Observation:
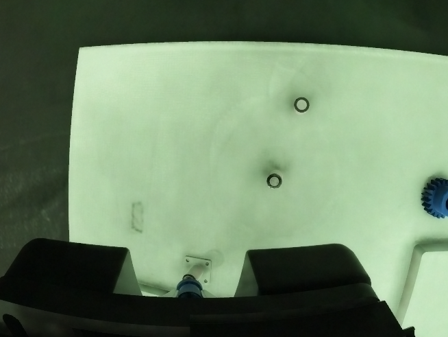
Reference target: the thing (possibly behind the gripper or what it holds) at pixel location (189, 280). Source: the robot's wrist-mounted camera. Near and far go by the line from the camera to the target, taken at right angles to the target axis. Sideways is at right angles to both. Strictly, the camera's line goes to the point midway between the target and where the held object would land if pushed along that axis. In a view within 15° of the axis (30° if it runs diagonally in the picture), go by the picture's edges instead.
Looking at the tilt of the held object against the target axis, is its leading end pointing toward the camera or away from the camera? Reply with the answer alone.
Away
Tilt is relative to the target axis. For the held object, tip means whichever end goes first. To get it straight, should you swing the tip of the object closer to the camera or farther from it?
closer
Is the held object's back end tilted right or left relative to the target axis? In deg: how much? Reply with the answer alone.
Right, 15.4°
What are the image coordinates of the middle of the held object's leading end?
[189, 289]
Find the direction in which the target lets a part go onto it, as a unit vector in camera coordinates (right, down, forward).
[0.25, 0.04, 0.97]
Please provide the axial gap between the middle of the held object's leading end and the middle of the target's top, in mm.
9.7 mm
